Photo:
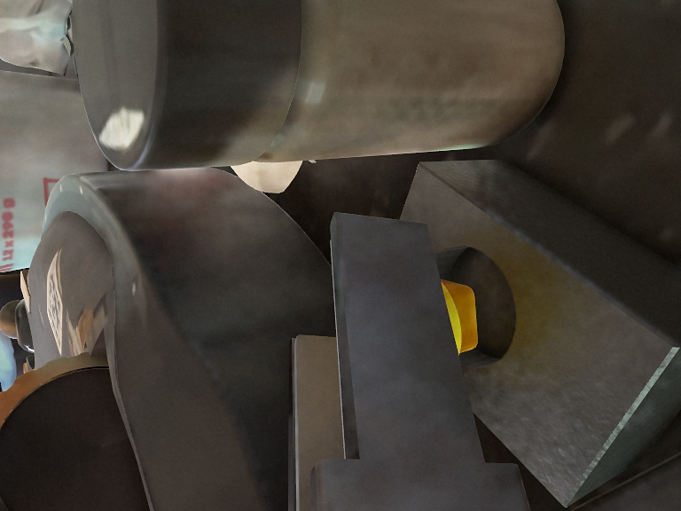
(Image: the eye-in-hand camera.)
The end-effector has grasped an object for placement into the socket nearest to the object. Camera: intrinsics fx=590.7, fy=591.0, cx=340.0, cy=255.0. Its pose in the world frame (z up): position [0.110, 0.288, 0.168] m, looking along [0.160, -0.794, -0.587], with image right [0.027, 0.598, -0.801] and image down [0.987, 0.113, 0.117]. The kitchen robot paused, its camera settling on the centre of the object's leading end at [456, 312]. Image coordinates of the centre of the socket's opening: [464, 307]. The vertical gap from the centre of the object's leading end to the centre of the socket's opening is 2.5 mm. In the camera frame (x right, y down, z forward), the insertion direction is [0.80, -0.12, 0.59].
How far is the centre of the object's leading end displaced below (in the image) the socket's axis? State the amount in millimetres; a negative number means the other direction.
0.7
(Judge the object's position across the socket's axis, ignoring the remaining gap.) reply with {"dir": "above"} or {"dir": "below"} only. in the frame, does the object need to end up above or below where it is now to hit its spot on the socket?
{"dir": "above"}
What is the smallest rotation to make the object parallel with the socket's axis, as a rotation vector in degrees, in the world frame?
[-9, -5, 0]
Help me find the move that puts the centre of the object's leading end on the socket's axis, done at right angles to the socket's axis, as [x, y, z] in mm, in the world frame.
[-0.8, 0.1, 0.0]
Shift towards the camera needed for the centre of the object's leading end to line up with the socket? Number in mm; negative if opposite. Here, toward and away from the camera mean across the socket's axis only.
0.4
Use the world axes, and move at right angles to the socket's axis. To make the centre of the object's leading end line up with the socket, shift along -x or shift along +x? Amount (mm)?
-x, 0.8 mm
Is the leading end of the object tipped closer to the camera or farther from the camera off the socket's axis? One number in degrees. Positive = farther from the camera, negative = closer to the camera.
-11
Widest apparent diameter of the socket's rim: 126 px
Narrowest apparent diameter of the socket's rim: 92 px
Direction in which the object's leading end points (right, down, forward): [0.88, -0.18, 0.43]
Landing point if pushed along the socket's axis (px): [463, 310]
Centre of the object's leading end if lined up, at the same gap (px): [457, 308]
